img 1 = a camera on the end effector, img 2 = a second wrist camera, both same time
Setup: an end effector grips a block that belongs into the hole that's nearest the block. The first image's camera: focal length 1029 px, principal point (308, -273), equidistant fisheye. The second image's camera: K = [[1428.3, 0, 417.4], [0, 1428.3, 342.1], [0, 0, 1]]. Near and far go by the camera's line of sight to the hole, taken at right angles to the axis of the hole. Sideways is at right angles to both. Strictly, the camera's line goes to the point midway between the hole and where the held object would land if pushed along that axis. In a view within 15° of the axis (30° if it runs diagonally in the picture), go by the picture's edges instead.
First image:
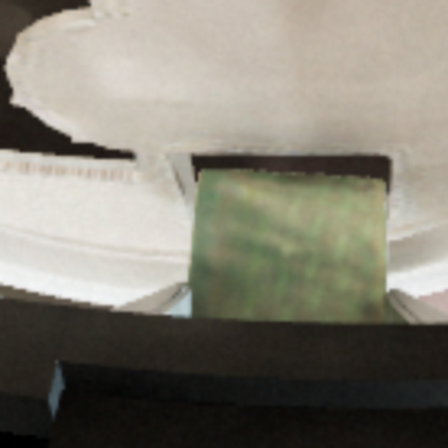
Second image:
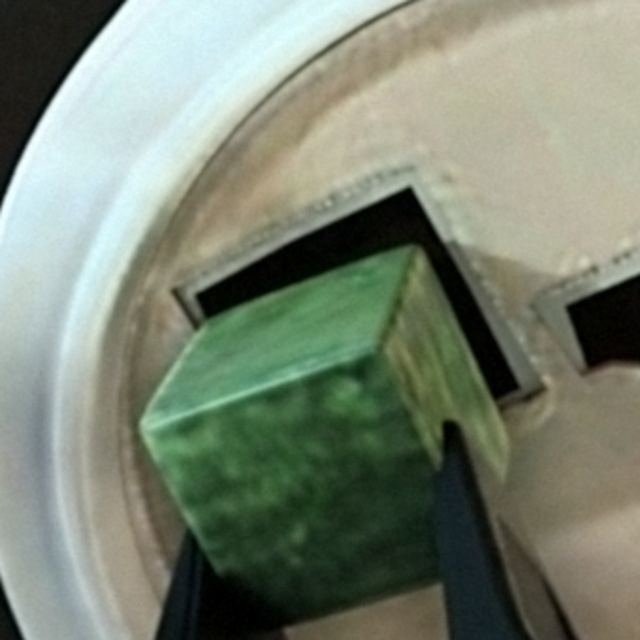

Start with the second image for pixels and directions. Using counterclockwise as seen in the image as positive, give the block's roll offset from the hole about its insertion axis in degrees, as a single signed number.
-7

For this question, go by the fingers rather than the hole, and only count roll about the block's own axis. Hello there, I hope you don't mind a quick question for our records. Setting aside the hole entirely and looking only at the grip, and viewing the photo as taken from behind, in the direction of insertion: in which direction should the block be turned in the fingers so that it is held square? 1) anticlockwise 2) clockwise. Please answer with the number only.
1

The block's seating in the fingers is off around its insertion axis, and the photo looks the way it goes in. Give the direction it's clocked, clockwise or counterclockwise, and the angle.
clockwise, 2°

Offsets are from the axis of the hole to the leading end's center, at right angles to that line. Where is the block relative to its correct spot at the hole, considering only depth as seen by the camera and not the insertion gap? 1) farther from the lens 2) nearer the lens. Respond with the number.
1

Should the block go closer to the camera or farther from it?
Closer
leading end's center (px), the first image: (288, 207)
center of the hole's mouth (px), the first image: (286, 198)
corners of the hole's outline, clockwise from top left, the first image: (164, 152), (392, 153), (391, 234), (196, 233)
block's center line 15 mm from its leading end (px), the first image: (284, 288)
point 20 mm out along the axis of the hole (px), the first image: (281, 304)
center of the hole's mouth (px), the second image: (354, 341)
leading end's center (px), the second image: (359, 378)
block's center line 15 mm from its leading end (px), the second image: (337, 435)
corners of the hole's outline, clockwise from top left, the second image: (162, 290), (408, 158), (548, 391), (306, 502)
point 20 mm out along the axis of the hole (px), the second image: (323, 413)
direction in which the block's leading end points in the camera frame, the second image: [0.13, -0.41, 0.90]
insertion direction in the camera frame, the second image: [0.14, -0.41, 0.90]
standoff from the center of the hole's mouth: 3.4 mm
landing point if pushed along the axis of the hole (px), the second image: (364, 367)
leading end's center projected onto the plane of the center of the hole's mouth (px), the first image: (289, 189)

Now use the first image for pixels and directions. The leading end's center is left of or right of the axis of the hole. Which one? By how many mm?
0.4 mm right
